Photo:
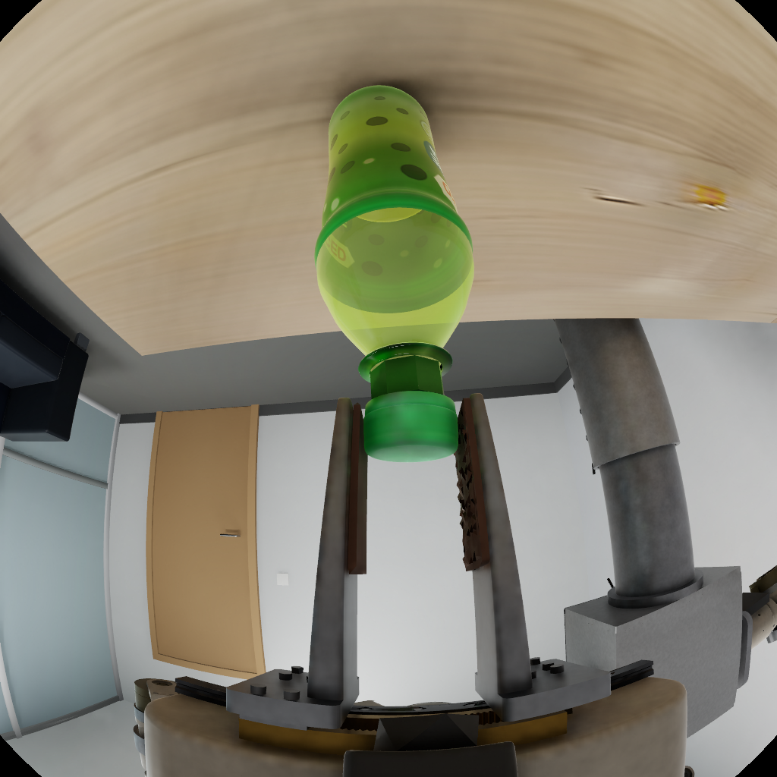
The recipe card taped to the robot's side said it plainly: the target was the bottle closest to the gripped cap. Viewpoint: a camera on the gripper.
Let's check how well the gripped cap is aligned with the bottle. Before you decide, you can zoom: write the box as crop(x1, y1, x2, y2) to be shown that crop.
crop(350, 340, 480, 470)
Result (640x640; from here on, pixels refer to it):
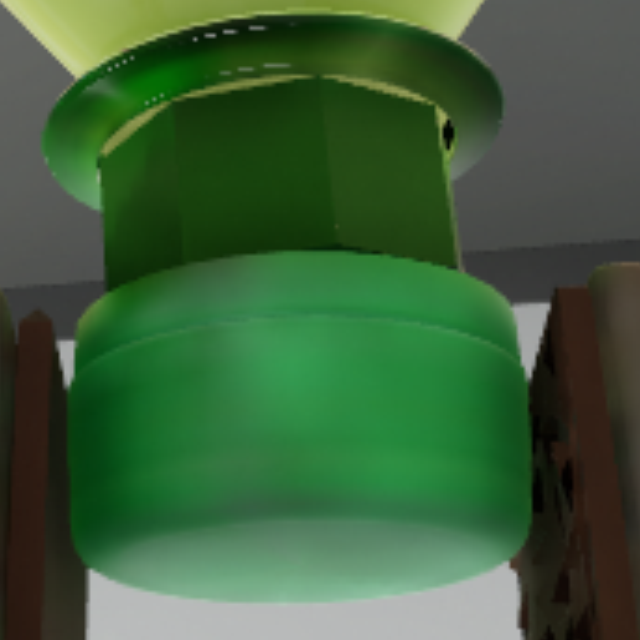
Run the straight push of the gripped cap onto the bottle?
No. Tilt the gripped cap's tail end 4° right, pivoting on its leading end. Then push it straight on.
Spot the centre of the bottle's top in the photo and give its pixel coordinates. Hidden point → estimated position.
(293, 318)
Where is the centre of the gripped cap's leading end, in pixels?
(295, 336)
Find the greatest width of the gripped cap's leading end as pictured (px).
442
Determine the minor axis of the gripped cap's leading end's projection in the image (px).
152
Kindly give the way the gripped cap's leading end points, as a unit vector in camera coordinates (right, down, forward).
[-0.01, -0.92, 0.39]
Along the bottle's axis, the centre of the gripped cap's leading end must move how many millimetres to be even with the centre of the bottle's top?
1.4 mm
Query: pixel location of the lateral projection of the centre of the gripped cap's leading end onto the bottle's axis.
(295, 338)
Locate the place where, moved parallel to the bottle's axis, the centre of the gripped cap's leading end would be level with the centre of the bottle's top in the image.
(294, 316)
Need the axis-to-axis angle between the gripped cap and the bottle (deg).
4
